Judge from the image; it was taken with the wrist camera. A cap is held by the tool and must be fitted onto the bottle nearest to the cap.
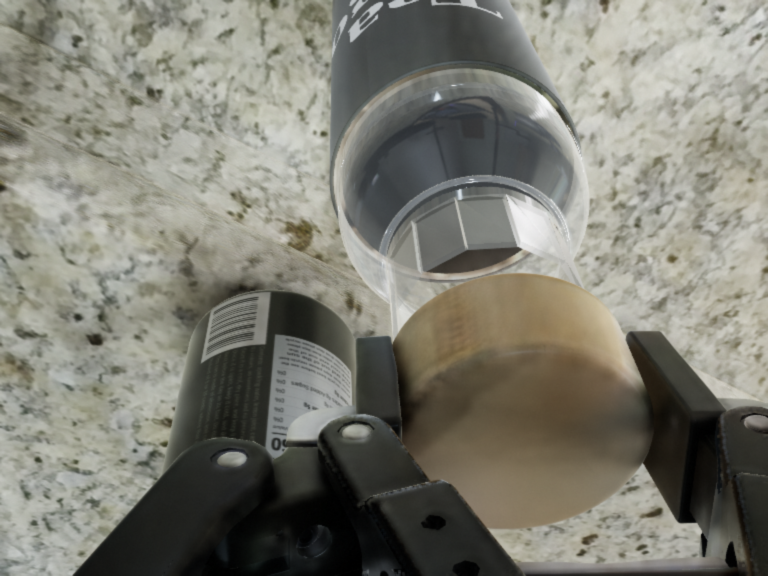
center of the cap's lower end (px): (504,368)
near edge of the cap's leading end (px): (481,275)
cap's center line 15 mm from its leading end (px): (515,419)
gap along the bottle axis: 12.7 mm
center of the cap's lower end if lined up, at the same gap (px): (498,362)
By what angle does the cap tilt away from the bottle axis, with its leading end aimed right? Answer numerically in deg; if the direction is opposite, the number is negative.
1.0
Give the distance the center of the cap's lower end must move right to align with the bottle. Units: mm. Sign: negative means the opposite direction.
-1.0
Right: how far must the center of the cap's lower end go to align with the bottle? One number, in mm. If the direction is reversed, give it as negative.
-1.0
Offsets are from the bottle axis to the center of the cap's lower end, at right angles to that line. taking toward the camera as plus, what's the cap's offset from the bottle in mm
-2.1 mm
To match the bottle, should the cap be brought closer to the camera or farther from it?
Closer
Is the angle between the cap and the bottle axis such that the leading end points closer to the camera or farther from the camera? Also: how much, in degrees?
1.5° farther
